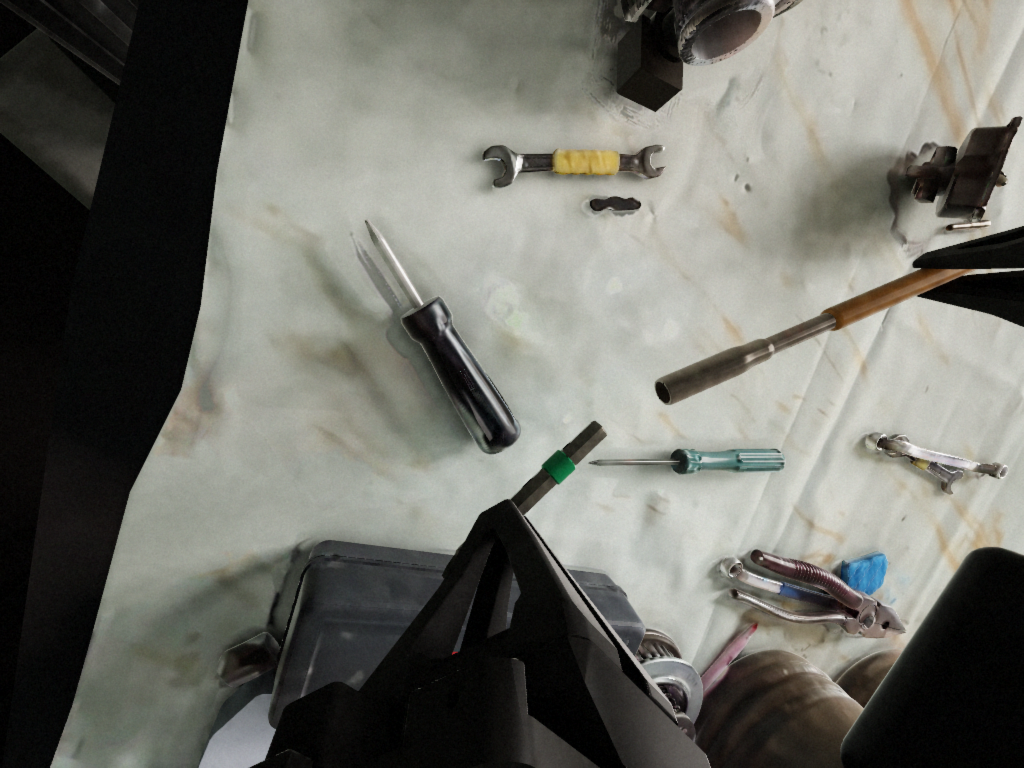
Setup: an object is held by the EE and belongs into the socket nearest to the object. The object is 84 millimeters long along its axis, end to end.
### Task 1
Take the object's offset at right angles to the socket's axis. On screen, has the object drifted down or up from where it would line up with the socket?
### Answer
Down

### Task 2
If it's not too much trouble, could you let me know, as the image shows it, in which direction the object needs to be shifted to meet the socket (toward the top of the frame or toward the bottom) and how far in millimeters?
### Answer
Toward the top of the frame, 3.0 mm

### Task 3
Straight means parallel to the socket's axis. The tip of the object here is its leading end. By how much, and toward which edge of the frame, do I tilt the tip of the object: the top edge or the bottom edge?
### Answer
19.5° toward the bottom edge

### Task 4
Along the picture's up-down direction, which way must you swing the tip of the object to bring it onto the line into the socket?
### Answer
Downward
